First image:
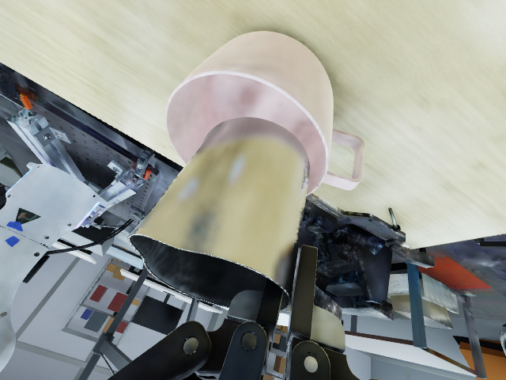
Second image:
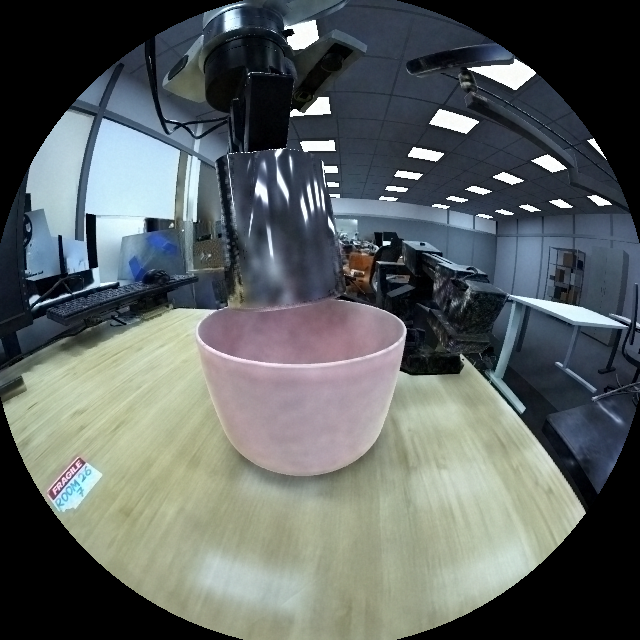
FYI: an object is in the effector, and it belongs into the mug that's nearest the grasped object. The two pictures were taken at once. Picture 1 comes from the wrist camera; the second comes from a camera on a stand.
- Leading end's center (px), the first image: (254, 164)
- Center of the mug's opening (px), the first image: (241, 156)
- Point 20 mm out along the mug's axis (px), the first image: (232, 175)
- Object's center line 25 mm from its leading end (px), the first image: (246, 191)
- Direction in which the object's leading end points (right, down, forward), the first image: [0.21, -0.73, 0.65]
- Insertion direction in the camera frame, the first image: [0.31, -0.78, 0.55]
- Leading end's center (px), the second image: (287, 298)
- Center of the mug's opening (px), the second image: (300, 318)
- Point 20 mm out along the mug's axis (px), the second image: (300, 285)
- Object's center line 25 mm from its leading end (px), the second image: (282, 260)
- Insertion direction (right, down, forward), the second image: [-0.02, 0.96, 0.29]
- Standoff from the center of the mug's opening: 9.7 mm
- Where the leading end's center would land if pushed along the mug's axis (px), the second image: (287, 313)
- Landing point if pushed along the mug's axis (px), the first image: (258, 155)
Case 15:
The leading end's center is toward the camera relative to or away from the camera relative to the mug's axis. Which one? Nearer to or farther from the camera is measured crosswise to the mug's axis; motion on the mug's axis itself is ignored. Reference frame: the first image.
Toward
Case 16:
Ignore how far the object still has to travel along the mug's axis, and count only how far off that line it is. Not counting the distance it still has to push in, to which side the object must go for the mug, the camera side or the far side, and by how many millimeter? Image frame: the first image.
To the far side, 8.6 mm.
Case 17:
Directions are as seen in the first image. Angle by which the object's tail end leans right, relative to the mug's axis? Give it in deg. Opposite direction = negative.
3
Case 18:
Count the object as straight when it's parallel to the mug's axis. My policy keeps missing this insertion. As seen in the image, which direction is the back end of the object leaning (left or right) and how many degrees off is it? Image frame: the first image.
Right, 3 degrees
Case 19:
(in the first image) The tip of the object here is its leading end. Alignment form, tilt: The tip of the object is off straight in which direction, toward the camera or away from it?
The tip is off straight by 8° away from the camera.
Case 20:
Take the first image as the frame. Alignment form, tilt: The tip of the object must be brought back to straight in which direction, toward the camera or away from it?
The tip must be brought back 8° toward the camera.
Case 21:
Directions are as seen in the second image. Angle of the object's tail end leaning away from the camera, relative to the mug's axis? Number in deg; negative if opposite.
4
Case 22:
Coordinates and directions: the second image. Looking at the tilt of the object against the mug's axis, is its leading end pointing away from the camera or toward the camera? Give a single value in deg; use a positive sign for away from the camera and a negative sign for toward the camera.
-4
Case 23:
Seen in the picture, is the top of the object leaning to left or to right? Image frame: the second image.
left
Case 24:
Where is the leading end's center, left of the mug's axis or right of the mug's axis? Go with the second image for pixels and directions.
Left
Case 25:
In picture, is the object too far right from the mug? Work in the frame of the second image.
No
